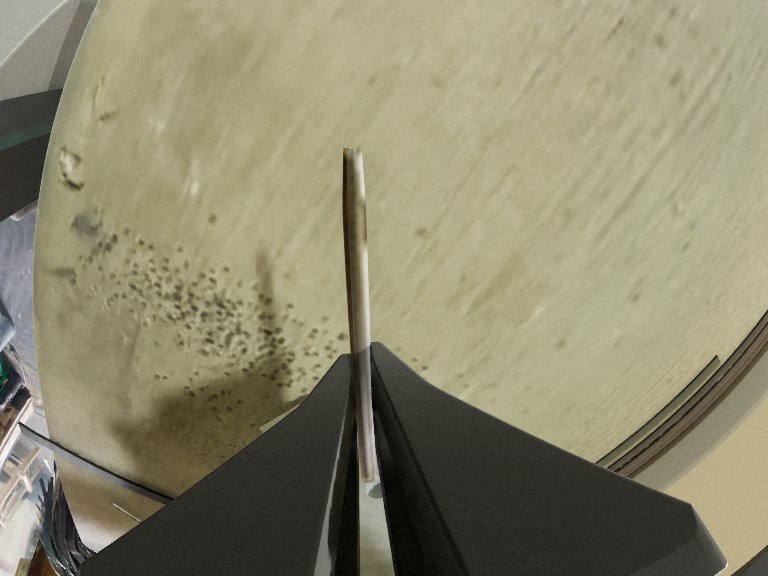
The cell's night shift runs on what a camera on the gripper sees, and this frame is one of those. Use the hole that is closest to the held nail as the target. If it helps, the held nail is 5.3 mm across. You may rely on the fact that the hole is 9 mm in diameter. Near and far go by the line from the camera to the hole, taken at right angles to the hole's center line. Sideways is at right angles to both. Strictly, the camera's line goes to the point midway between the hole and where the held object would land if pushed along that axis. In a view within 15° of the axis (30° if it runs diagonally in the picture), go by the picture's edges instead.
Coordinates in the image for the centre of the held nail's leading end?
[368, 478]
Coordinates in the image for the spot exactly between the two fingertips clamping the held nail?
[361, 368]
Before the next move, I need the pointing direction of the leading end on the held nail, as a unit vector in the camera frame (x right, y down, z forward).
[0.01, 0.91, 0.41]
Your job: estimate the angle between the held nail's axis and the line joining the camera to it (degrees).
35.8°
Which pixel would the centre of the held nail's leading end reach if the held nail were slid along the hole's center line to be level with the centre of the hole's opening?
[379, 495]
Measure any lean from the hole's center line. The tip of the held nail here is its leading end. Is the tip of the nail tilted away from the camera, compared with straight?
No
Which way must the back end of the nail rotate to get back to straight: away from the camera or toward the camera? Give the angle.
Toward the camera, 2.1°
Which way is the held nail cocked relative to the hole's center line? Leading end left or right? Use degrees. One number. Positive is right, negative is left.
-14.9
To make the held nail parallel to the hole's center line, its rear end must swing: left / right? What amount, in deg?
left, 14.9°
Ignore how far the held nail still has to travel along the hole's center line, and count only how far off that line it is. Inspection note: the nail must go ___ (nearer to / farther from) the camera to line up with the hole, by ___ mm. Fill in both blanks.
Farther from, 3.1 mm
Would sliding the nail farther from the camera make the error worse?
No
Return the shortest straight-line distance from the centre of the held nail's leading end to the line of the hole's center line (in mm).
3.3 mm
